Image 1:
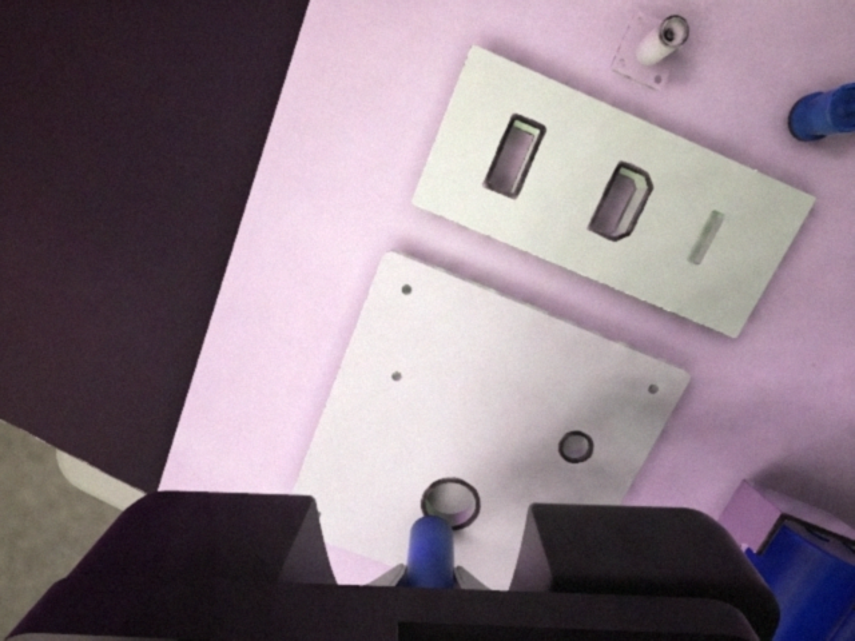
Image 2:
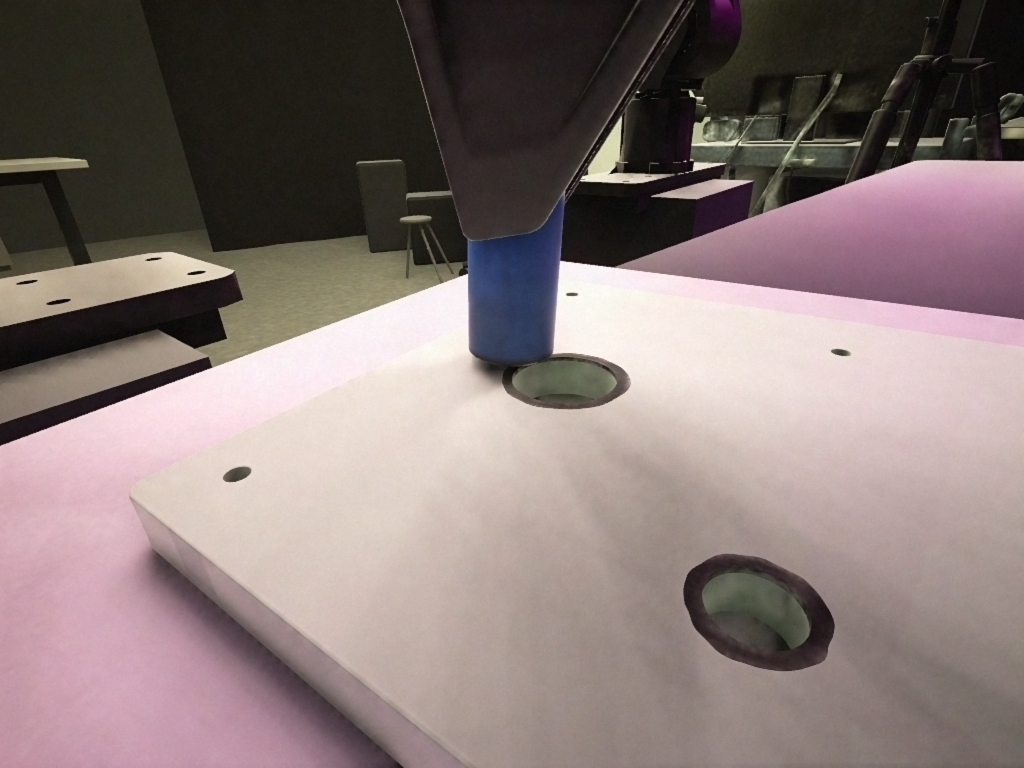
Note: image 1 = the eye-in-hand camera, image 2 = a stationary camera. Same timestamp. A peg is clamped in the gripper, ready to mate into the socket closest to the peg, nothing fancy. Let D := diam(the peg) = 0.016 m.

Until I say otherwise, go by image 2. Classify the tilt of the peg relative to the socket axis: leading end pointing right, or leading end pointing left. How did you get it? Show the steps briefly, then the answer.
Leading end at [511, 349]
20 mm back along its center line: [514, 241]
If it were straight, that would be at [507, 242]
The difference has a component of 7.4 px right
At about 5.85 px/mm, that's 7.4 / 5.85 = 1.3 mm
Its rear end leans asin(1.3 / 20) = 4° that way, so its leading end points left
Answer: Left
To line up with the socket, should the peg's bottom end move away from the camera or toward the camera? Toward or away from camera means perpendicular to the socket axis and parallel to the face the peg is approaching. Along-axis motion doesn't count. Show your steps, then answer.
Image 2: leading end at [511, 349], socket at [563, 378]
Image 1: leading end at [431, 534], socket at [450, 505]
Let g be the gap along the axis, d the offset away from image 2's camera, and s the offset to the right in image 2
s ≈ -9.5 mm
In image 2 it looks 5.2 mm out along the axis: 0.9 g + 0.44 d + 0.03 s = 5.2
In image 1 it looks -7.6 mm across the axis (right is positive): -0.99 d - 0.12 s = -7.6
Solving: g = 1.8 mm, d = 8.8 mm
Answer: Toward
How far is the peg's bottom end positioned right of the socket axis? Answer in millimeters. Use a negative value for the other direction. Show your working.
Leading end at [511, 349], socket at [563, 378]
Gap along the axis ≈ 1.7 mm
Pushed straight in, it lands at [511, 358]
Its miss has a component of 52.3 px left
Scale that way ≈ 5.51 px/mm
Offset = 52.3 / 5.51 = 9.5 mm
Answer: -9.5
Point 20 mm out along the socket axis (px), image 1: [452, 542]
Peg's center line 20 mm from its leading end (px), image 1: [430, 572]
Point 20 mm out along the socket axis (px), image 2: [565, 263]
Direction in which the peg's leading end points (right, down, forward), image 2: [-0.03, 0.89, 0.45]
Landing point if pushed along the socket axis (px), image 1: [431, 531]
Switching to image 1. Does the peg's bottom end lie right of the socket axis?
No
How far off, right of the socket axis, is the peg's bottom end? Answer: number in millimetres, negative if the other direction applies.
-7.2
